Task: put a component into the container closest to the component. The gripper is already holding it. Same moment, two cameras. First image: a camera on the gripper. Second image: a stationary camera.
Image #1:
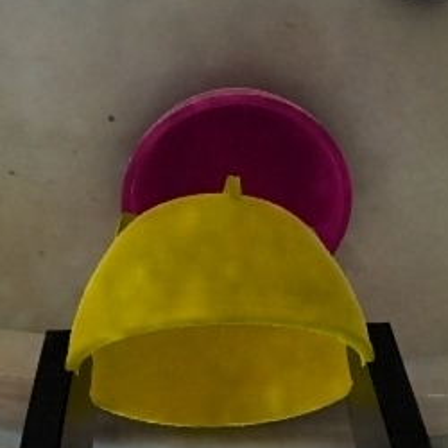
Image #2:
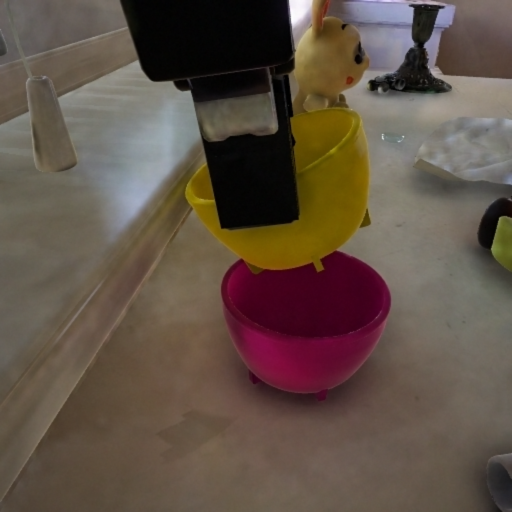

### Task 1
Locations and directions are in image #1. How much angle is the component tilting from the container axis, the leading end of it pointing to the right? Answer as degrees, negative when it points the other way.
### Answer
2
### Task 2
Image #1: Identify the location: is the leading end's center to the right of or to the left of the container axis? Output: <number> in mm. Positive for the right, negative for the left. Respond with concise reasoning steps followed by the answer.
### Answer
Leading end at (214, 240), container at (237, 210)
Gap along the axis ≈ 14.9 mm
Pushed straight in, it lands at (213, 211)
Its miss has a component of 24.6 px to the left
Scale that way ≈ 4.02 px/mm
Offset = 24.6 / 4.02 = 6.1 mm
Answer: -6.1
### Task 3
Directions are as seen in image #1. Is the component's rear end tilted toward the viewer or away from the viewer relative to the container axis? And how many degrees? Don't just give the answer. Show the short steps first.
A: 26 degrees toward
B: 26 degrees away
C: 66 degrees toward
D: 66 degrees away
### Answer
If it were straight, the component would be seen about 29° from end-on
It's seen about 55° from end-on
Its rear end leans 55 - 29 = 26° away from the viewer, so its leading end points toward the viewer
Answer: B
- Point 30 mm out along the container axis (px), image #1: (247, 276)
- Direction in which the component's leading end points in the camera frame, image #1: [-0.08, -0.76, 0.64]
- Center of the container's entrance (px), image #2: (305, 285)
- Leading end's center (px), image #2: (307, 240)
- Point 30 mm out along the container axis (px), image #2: (312, 208)
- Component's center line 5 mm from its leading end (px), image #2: (302, 228)
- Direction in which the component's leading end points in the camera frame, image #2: [0.41, 0.79, 0.46]
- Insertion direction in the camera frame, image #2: [-0.03, 0.85, 0.52]
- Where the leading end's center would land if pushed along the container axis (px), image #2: (304, 276)
